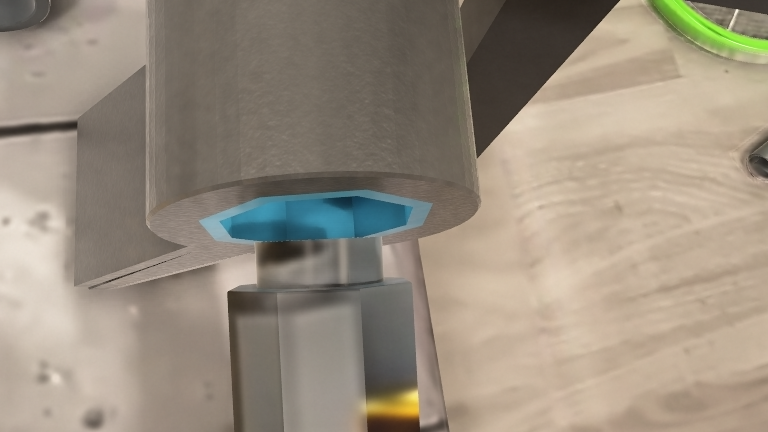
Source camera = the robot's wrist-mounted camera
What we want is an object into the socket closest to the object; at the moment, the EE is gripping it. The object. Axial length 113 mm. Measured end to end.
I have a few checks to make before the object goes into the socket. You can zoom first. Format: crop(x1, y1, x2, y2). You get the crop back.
crop(50, 42, 440, 432)
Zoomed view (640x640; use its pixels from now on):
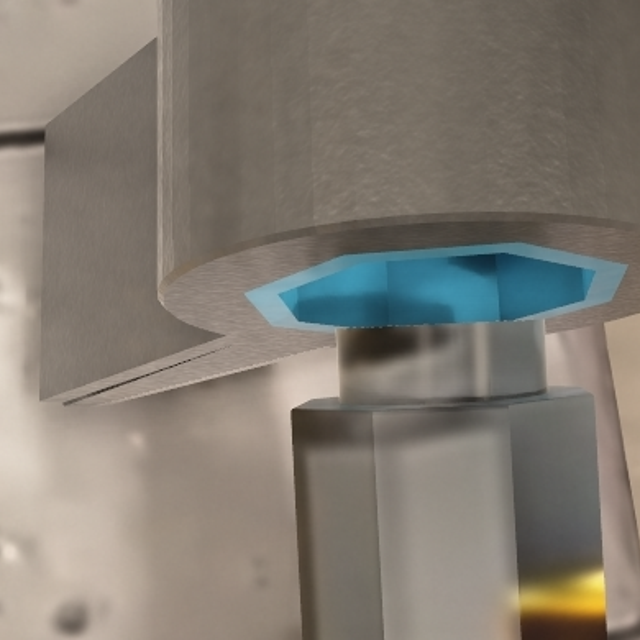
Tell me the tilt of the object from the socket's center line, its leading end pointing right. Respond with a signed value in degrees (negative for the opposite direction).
0
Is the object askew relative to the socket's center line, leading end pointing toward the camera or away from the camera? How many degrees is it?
Toward, 13°
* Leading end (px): (440, 321)
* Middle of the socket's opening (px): (439, 297)
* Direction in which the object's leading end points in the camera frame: [-0.05, -1.00, 0.01]
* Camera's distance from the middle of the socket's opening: 12.2 cm
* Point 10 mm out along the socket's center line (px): (445, 392)
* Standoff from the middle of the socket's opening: 3 mm
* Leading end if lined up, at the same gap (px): (441, 321)
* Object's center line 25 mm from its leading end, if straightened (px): (454, 569)
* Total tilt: 13°
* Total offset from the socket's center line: 0 mm
